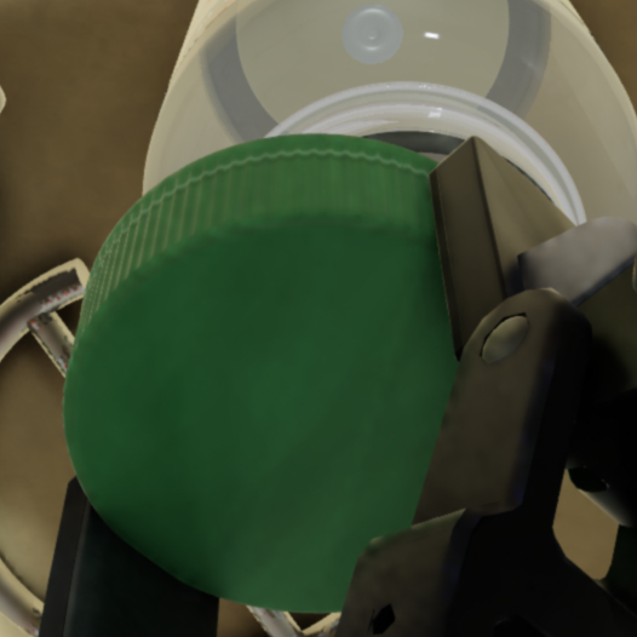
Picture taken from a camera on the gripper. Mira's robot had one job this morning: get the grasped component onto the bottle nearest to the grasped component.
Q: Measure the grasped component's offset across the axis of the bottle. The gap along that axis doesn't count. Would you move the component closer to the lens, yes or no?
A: No
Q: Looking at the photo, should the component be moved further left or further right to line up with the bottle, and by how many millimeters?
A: Further right, 11.9 mm
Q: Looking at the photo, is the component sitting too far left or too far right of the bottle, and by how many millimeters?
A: Too far left, 11.9 mm
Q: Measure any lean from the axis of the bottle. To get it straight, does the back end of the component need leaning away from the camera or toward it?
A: Toward the camera
